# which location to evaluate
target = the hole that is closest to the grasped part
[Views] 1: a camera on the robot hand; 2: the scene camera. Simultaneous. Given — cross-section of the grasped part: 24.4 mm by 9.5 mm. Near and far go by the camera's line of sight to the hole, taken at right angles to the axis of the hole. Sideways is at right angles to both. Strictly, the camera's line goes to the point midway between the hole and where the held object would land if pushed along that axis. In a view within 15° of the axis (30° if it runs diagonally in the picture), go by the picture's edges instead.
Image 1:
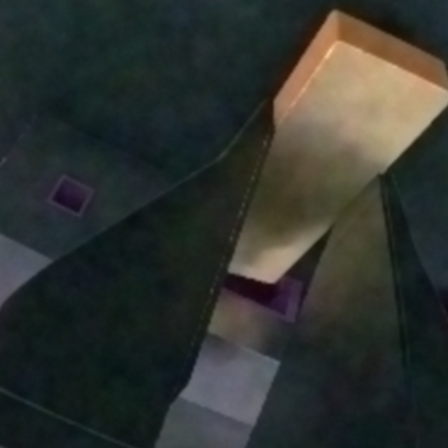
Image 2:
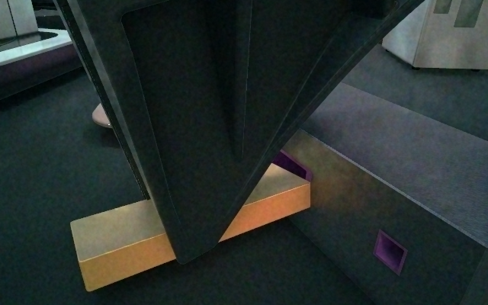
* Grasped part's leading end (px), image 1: [232, 257]
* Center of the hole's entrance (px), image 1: [247, 279]
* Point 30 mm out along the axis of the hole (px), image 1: [302, 222]
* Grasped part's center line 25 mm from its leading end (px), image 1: [273, 207]
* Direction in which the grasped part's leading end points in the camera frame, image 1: [-0.36, 0.51, 0.78]
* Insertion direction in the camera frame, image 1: [-0.38, 0.50, 0.78]
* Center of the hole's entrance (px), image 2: [284, 167]
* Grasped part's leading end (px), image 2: [290, 183]
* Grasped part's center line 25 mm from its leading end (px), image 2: [232, 202]
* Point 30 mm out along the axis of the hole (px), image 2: [213, 187]
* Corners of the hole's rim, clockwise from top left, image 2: [267, 141], [306, 171], [303, 196], [265, 164]
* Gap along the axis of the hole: 0.8 mm
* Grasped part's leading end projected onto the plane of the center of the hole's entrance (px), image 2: [292, 182]
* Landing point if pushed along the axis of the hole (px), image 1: [231, 258]
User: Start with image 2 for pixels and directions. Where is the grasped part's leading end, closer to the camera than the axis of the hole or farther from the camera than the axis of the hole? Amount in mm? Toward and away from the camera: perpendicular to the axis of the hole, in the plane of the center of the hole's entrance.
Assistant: 2.2 mm closer
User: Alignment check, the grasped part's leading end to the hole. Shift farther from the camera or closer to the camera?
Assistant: Farther
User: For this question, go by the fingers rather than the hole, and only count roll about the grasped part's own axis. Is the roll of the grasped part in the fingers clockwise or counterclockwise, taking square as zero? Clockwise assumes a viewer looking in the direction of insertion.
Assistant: Counterclockwise
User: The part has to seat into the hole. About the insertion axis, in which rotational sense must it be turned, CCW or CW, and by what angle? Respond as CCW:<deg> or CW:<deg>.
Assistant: CW:11
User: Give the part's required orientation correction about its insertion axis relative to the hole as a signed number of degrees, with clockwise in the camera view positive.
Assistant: 11°
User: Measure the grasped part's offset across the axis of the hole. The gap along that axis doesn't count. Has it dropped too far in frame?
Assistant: Yes
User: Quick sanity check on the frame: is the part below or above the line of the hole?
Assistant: Below
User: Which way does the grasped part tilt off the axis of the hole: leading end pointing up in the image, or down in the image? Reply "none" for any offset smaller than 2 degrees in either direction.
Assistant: none
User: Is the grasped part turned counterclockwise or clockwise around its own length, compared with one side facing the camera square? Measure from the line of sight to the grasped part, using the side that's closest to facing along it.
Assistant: Clockwise
